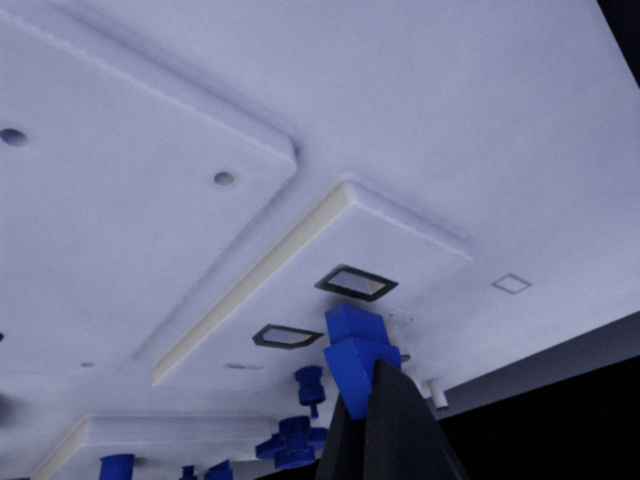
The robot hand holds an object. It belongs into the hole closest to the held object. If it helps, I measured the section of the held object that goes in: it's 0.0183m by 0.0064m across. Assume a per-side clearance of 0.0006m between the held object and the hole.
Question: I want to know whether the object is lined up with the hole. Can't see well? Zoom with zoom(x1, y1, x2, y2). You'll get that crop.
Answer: zoom(250, 230, 430, 410)
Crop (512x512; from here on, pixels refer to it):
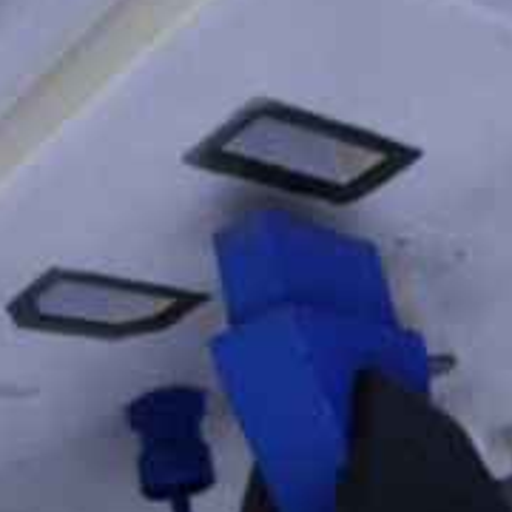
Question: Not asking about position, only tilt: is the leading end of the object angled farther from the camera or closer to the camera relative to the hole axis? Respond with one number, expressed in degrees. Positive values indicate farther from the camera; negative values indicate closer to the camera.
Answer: -3
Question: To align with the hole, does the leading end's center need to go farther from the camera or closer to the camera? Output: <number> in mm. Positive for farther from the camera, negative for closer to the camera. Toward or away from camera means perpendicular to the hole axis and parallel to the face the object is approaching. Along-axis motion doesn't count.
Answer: -1.6
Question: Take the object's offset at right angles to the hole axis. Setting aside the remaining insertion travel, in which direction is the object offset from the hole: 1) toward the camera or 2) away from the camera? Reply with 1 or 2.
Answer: 2
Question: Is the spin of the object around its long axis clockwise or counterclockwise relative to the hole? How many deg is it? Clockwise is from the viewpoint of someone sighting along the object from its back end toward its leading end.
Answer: clockwise, 7°
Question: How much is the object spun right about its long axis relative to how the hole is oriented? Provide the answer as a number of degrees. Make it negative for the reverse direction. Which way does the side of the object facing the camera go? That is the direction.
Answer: 7
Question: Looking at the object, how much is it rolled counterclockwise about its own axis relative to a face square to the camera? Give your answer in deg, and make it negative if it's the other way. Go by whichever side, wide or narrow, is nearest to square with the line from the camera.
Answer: 34
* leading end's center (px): (297, 239)
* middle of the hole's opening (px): (307, 156)
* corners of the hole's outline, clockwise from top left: (211, 154), (262, 114), (397, 158), (346, 192)
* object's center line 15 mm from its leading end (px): (334, 394)
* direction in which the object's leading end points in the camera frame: [-0.17, -0.81, 0.56]
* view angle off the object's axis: 69°
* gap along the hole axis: 7.7 mm
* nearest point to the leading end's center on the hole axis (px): (326, 225)
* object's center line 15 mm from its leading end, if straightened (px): (335, 391)
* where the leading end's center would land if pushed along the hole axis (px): (280, 171)
